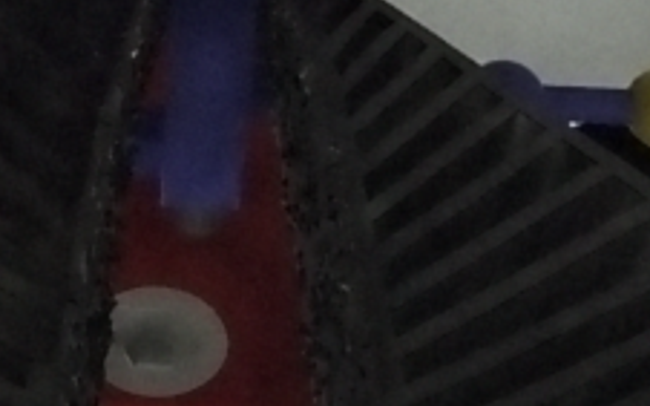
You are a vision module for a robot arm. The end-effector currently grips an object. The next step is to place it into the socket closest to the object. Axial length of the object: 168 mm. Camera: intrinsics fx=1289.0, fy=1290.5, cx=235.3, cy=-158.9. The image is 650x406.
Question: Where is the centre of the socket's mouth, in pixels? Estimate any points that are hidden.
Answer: [156, 340]
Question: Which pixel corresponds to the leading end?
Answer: [197, 222]
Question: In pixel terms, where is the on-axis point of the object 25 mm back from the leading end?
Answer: [208, 66]
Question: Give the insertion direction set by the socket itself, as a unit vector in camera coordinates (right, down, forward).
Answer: [-0.09, 0.91, 0.42]
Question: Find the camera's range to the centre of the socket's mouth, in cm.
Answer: 14.5 cm
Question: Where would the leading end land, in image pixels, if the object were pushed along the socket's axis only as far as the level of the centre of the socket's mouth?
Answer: [190, 289]
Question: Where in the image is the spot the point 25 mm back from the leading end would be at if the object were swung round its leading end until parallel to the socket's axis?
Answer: [216, 25]
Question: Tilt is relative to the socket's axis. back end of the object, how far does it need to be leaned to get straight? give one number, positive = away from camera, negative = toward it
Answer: +14°
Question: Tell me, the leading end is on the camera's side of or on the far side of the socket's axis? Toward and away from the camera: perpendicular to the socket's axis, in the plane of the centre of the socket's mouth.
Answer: far side
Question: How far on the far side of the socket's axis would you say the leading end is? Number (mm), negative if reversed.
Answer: 7.8
